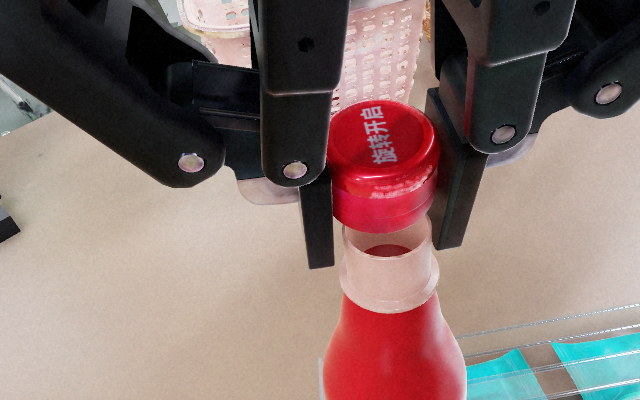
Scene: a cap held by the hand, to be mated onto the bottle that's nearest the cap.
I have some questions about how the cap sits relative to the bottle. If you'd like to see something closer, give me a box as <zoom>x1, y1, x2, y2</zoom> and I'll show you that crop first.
<zoom>280, 70, 500, 290</zoom>
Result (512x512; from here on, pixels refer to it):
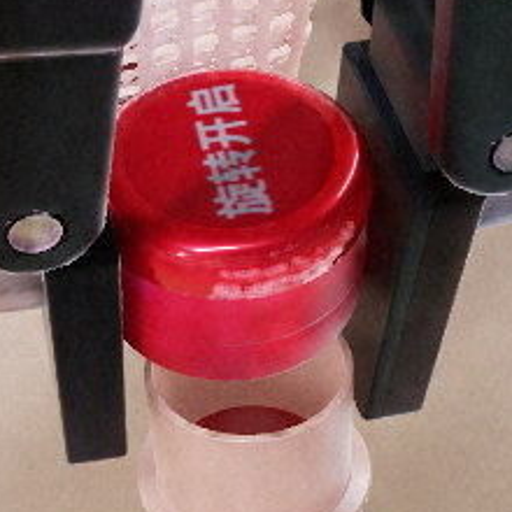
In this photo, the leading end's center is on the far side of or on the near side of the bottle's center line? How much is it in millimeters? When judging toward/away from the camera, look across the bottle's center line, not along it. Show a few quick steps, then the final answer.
Leading end at (226, 277), bottle at (247, 363)
Gap along the axis ≈ 11.3 mm
Pushed straight on, it lands at (230, 352)
Its miss has a component of 10.7 px to the far side
Scale that way ≈ 6.07 px/mm
Offset = 10.7 / 6.07 = 1.8 mm
Answer: far side, 1.8 mm
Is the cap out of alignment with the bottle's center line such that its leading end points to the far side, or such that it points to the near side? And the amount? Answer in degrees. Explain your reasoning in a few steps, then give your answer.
If it were straight, the cap would be seen about 50° from end-on
It's seen about 39° from end-on
Its upper end leans 50 - 39 = 11° to the near side, so its leading end points to the far side
Answer: far side, 11 deg
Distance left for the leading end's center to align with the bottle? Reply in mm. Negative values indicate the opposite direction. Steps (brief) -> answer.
Leading end at (226, 277), bottle at (247, 363)
Gap along the axis ≈ 11.3 mm
Pushed straight on, it lands at (230, 352)
Its miss has a component of 16.5 px left
Scale that way ≈ 8.83 px/mm
Offset = 16.5 / 8.83 = 1.9 mm
Answer: -1.9
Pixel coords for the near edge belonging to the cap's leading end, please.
(229, 385)
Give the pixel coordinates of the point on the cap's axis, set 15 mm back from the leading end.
(227, 180)
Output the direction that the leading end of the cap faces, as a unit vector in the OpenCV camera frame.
[0.09, 0.62, 0.78]
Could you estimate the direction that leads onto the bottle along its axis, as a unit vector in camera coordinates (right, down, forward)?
[0.11, 0.75, 0.65]
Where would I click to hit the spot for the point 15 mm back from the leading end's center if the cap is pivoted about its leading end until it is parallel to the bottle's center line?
(221, 162)
